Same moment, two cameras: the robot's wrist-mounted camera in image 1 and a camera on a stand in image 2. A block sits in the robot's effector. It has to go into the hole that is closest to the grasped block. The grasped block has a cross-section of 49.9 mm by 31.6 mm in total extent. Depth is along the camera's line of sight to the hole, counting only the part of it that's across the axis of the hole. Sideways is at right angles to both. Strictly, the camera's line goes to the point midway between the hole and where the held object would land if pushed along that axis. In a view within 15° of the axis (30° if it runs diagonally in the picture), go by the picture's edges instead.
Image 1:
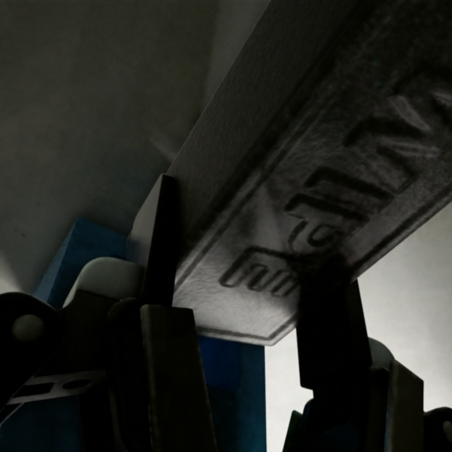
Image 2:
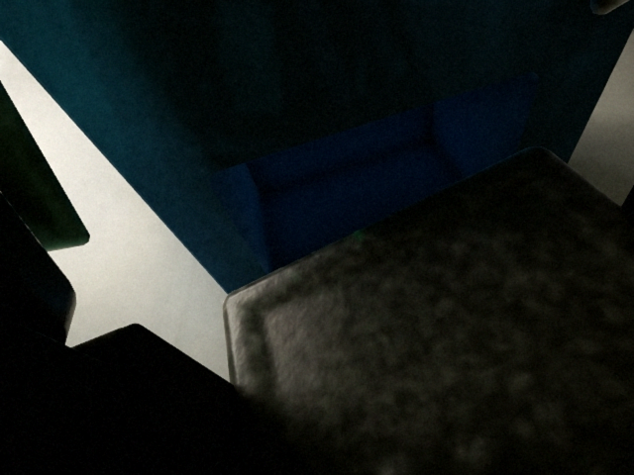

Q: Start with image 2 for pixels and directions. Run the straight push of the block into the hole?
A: Not yet. Swing the block's tail end 3° to the left, pivoting on its leading end. Roll it 10° clockwise, as seen from its tail end. Shift the block 3.5 mm to the right and 4.7 mm toward the viewer. Then guide it straight in.
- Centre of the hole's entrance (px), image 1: (174, 322)
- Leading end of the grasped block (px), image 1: (199, 294)
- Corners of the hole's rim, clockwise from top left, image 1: (109, 251), (242, 305), (240, 394), (83, 344)
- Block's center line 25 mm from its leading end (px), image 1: (239, 248)
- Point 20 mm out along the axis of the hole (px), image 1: (206, 292)
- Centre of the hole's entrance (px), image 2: (378, 201)
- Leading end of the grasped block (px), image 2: (388, 268)
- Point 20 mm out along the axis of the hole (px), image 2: (424, 292)
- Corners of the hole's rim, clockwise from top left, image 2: (203, 175), (543, 67), (495, 218), (274, 286)
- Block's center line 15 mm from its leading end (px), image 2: (430, 349)
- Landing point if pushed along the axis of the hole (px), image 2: (368, 223)
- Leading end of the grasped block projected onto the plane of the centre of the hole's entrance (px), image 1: (182, 310)
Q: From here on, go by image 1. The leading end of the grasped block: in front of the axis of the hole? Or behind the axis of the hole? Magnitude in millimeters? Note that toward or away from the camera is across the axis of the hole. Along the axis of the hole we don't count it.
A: 5.8 mm behind
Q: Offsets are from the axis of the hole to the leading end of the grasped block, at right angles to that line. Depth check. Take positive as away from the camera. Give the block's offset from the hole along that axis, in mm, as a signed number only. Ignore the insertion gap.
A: +5.8
